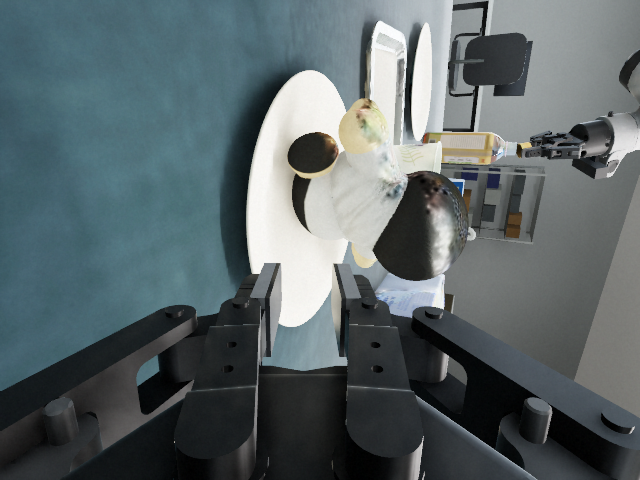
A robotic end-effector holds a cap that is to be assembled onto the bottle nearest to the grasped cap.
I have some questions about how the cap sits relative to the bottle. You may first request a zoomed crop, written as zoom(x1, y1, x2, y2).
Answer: zoom(490, 100, 590, 200)
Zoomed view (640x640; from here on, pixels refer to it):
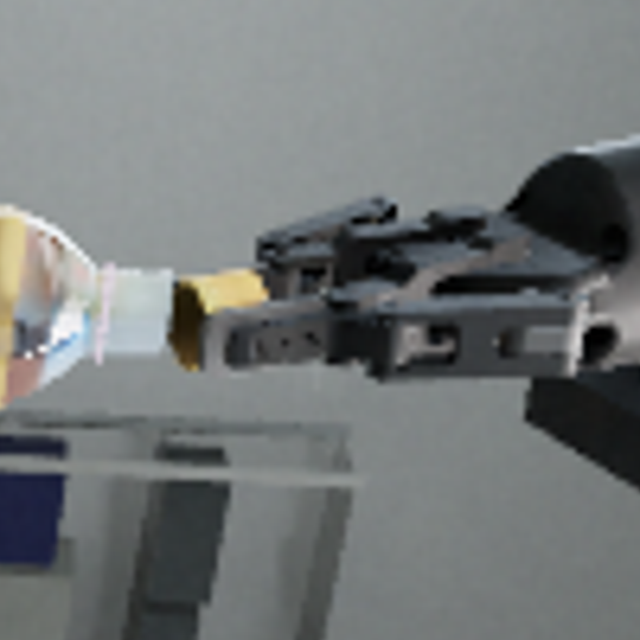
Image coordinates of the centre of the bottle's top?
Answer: (167, 314)
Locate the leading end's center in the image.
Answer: (187, 325)
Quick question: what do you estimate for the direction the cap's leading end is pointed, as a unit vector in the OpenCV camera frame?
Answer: [-0.98, 0.14, 0.11]
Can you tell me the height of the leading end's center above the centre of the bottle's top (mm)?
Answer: 7 mm
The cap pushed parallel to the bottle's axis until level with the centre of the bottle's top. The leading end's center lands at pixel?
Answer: (164, 324)
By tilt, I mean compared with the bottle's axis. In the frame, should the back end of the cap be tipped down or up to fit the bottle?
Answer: down
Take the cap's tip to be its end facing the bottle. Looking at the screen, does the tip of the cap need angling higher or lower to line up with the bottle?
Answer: Higher
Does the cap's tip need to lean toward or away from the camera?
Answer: It needs to lean away from the camera.
